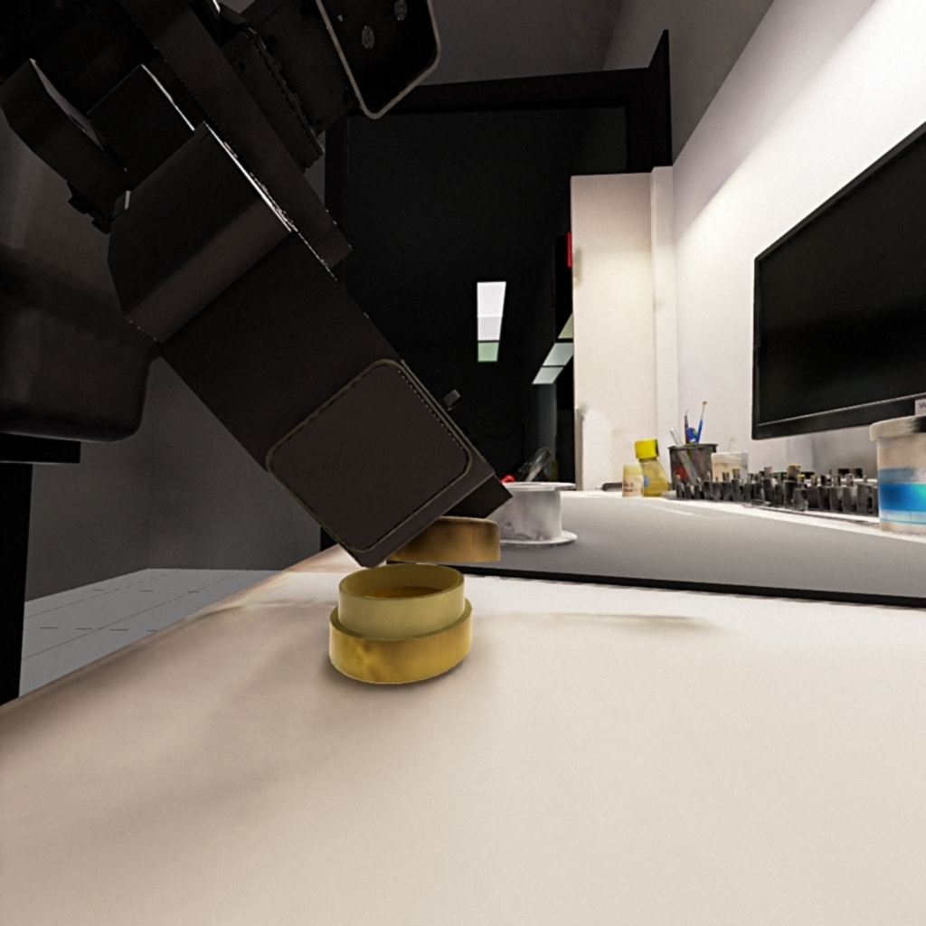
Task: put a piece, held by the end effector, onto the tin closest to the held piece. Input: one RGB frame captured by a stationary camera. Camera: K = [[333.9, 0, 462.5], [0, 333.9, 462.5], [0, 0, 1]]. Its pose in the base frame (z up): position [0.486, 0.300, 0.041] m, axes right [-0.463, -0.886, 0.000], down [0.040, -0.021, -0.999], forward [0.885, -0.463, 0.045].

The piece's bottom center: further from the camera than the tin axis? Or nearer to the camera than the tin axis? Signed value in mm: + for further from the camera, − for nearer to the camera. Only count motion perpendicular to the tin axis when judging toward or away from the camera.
-2

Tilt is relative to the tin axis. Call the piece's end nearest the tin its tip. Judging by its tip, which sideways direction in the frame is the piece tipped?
Left

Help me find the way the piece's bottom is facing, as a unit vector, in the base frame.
[-0.16, 0.11, -0.98]

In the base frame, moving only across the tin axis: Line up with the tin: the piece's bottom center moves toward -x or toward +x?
+x

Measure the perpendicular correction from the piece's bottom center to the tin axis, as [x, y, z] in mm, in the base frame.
[4.1, 4.7, 0.0]

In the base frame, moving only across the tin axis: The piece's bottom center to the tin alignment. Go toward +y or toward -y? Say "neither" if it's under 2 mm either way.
+y
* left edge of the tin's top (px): [340, 580]
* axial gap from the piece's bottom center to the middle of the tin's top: 5 mm
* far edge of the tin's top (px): [405, 562]
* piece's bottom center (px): [430, 558]

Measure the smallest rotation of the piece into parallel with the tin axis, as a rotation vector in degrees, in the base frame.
[-6, -9, 0]

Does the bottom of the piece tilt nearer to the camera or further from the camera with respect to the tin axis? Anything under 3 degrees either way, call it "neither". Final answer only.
nearer

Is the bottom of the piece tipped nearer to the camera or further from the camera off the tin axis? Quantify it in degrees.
nearer, 11 degrees
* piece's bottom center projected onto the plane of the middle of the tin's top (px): [430, 580]
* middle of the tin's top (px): [403, 578]
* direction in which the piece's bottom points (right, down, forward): [-0.02, 0.97, -0.23]
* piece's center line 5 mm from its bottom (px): [431, 534]
